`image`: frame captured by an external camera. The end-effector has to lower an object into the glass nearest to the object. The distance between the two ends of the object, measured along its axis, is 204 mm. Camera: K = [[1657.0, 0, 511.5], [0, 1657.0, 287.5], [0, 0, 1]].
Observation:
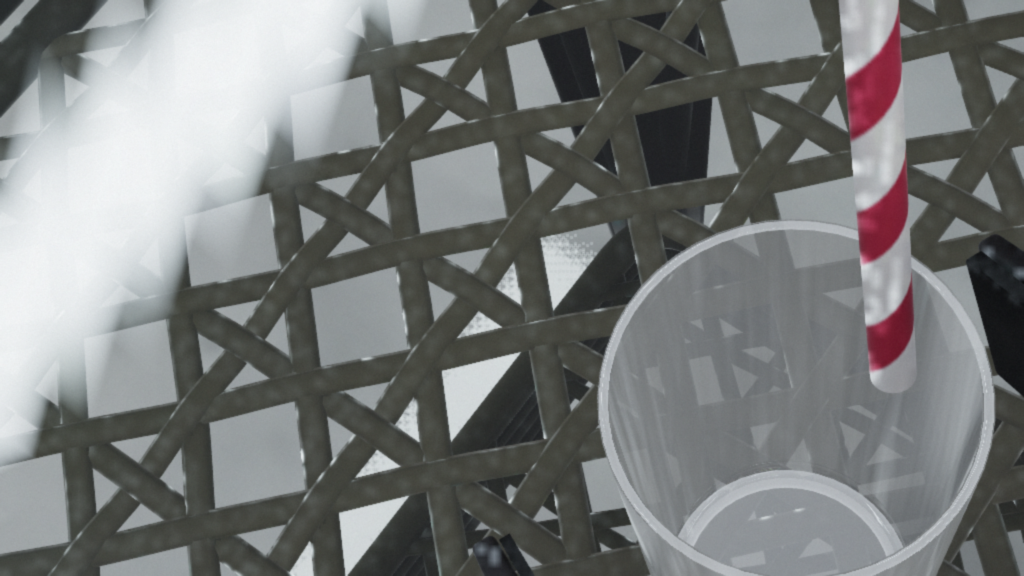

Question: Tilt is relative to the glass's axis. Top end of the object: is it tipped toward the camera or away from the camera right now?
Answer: away
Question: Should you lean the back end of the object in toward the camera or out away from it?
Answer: toward
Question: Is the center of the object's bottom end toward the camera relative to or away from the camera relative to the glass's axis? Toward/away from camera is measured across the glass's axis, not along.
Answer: away
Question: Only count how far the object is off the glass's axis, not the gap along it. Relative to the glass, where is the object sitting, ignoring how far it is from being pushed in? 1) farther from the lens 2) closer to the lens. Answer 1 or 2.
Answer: 1
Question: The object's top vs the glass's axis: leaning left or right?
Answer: left
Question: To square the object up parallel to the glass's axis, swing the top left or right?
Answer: right
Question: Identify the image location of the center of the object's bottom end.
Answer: x=893, y=374
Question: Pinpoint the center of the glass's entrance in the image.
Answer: x=792, y=394
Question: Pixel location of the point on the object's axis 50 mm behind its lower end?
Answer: x=877, y=131
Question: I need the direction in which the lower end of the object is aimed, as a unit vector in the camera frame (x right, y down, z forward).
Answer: [0.21, 0.63, 0.75]
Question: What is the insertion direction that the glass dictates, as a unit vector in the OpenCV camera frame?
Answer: [0.15, 0.40, 0.90]
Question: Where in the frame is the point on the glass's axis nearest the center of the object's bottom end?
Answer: x=792, y=387
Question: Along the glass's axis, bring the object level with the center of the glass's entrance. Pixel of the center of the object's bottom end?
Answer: x=891, y=382
